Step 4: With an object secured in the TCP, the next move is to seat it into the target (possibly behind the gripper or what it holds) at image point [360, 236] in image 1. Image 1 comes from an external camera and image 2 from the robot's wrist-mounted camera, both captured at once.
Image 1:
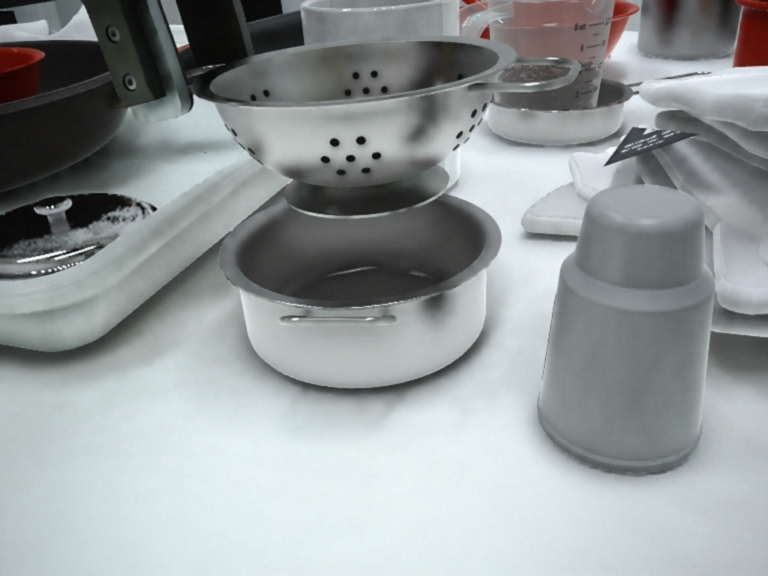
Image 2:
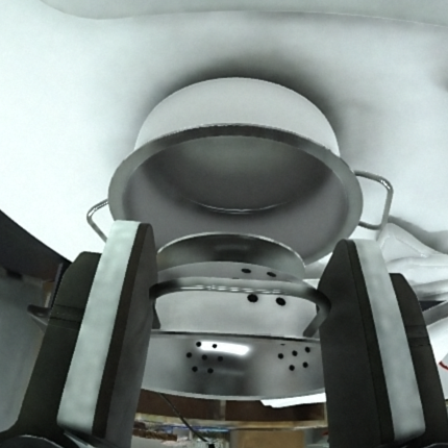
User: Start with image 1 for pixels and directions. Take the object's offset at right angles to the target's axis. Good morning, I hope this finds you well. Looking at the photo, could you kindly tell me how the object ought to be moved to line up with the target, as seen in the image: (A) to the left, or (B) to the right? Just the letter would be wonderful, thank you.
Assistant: A
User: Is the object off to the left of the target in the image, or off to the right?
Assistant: It's off to the right.
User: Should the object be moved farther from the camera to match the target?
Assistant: Yes
